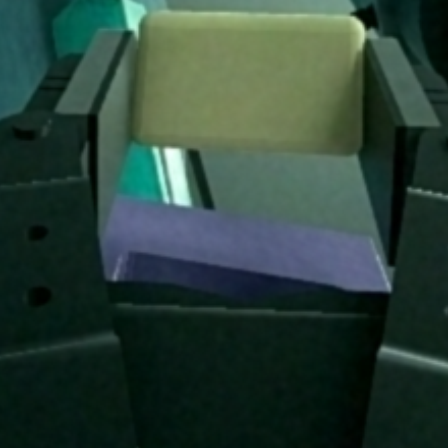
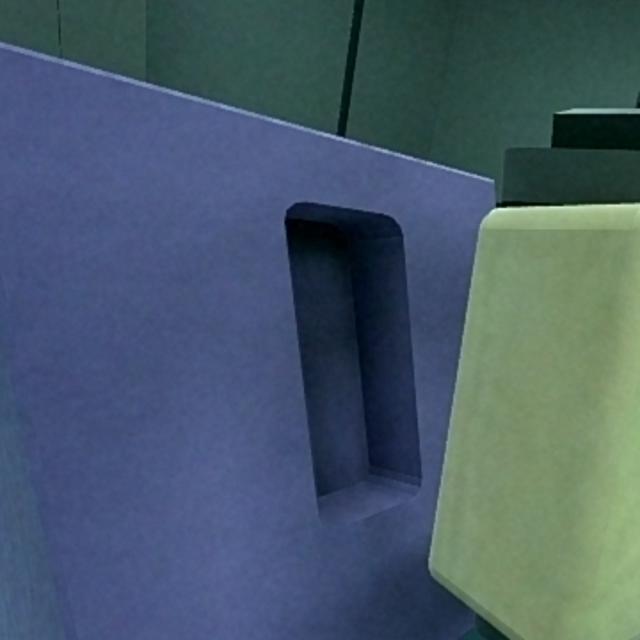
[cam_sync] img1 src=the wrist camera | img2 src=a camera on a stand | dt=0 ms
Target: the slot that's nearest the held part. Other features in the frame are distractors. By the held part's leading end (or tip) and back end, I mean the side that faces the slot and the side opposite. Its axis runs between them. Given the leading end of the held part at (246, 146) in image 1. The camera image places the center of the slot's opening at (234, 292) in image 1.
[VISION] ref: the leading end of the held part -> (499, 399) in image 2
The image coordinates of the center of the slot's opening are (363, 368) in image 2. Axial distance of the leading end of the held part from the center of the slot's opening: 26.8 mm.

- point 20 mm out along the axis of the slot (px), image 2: (458, 377)

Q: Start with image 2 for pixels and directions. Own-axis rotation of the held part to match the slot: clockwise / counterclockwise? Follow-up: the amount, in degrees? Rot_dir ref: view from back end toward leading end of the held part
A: 8° counterclockwise

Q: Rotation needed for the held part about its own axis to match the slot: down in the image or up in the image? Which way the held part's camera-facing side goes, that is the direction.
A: down

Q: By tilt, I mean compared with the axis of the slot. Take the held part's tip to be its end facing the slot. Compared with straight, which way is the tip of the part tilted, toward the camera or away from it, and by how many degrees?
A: Away from the camera, 8°

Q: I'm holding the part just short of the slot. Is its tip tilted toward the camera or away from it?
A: Away from the camera.

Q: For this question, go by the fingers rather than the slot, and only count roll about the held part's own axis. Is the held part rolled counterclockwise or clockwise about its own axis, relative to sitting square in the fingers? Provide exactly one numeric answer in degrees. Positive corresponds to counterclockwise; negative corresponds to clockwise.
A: -6
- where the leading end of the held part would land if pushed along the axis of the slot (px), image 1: (223, 290)

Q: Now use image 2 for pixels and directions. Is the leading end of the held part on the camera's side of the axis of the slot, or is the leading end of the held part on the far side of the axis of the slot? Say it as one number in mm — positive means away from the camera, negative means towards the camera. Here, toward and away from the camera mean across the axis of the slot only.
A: +0.6
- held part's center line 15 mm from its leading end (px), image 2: (588, 435)
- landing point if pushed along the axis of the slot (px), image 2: (365, 383)
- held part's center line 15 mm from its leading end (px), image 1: (247, 64)

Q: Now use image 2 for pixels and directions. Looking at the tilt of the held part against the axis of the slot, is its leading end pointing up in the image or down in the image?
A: up

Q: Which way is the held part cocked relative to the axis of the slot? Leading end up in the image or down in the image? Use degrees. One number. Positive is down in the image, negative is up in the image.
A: -10
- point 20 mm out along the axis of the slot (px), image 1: (252, 184)
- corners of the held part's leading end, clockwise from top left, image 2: (474, 204), (572, 238), (517, 545), (419, 575)
